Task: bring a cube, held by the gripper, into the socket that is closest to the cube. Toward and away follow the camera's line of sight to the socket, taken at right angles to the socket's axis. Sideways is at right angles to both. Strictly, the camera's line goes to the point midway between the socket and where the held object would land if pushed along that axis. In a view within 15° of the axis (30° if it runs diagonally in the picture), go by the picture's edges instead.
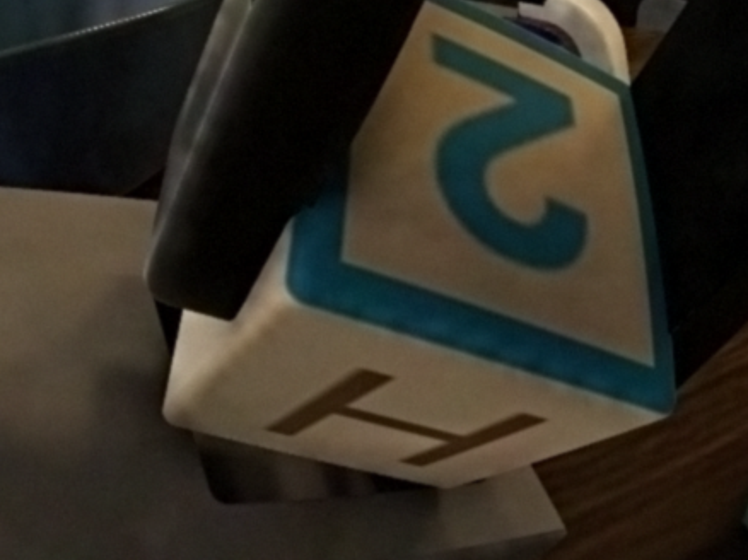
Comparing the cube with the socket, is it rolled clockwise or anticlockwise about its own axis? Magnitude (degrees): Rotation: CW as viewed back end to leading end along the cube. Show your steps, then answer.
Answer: Across its leading end, its midline runs from (188, 273) to (458, 353)
Matched to the socket, that would run from (186, 317) to (454, 313)
So it's rolled about 17° clockwise
So: Clockwise, 17°
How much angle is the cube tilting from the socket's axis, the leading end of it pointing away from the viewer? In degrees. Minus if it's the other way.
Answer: +24
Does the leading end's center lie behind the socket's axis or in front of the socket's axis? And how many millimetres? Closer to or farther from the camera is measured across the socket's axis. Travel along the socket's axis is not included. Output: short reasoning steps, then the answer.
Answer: Leading end at (332, 315), socket at (314, 369)
Gap along the axis ≈ 8.1 mm
Pushed straight in, it lands at (302, 369)
Its miss has a component of 6.5 px toward the viewer
Scale that way ≈ 5.89 px/mm
Offset = 6.5 / 5.89 = 1.1 mm
So: In front, 1.1 mm
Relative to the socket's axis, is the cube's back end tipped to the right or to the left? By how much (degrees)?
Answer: Right, 12°
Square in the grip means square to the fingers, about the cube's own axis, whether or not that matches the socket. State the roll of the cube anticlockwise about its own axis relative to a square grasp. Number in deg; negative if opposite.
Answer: 0
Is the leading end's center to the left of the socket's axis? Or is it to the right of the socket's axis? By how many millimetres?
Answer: Left, 1.1 mm
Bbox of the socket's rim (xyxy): [142, 261, 490, 505]
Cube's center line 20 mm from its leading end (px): (437, 225)
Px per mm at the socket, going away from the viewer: 5.8
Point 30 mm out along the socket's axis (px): (443, 133)
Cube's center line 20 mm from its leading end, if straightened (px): (420, 149)
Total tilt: 26°
